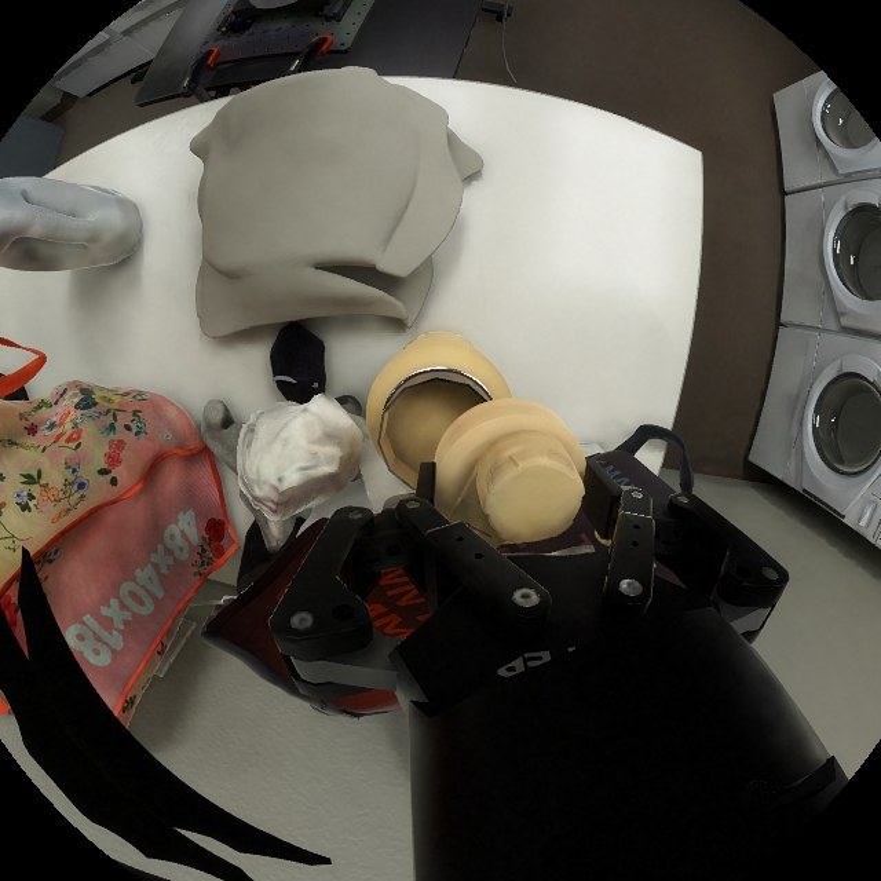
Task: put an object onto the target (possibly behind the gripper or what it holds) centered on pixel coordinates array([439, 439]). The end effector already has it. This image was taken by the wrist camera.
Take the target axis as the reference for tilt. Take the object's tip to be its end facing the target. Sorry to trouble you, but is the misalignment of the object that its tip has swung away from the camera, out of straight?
No

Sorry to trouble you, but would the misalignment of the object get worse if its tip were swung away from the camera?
No

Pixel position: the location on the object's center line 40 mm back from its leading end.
(522, 516)

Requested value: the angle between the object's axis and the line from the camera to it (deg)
33°

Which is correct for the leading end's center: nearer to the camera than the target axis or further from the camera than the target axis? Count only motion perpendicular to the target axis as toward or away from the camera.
Further

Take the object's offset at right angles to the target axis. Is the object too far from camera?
Yes

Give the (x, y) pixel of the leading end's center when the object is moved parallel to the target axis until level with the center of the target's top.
(501, 455)

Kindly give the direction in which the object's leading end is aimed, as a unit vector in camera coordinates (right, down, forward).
[-0.02, -0.46, 0.89]

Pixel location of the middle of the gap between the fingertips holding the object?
(507, 474)
